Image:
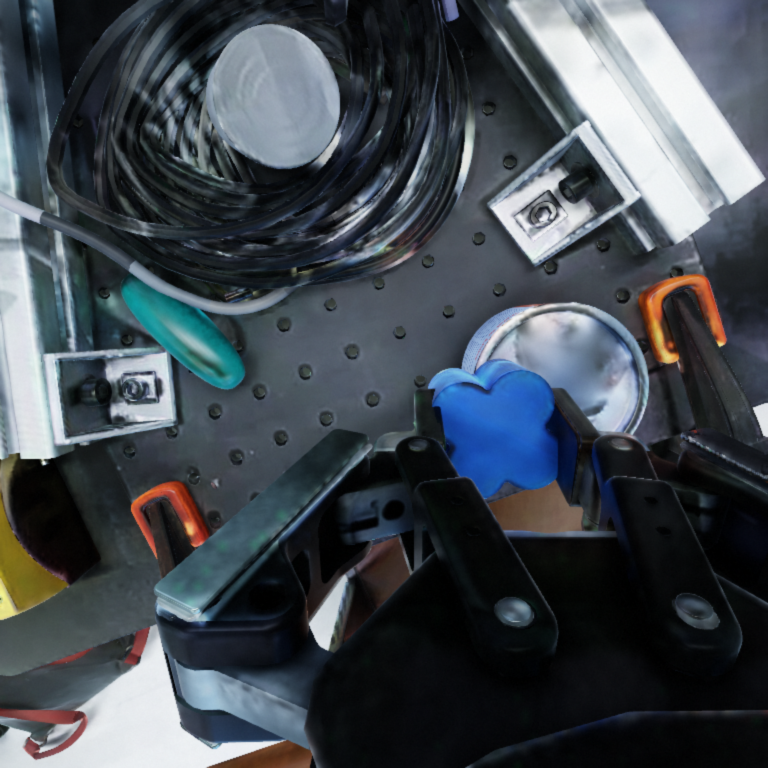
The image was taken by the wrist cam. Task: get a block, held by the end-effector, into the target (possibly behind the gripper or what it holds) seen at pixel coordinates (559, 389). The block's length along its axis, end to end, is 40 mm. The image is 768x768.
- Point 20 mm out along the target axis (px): [576, 398]
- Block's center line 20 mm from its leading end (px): [487, 422]
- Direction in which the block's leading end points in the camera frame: [0.05, -0.14, 0.99]
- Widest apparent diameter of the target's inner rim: 158 px
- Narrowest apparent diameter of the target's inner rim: 149 px
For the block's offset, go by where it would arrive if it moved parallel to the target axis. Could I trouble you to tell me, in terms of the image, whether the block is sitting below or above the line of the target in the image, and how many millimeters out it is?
Below, 8.3 mm
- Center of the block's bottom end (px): [480, 411]
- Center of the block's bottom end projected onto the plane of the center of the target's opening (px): [479, 410]
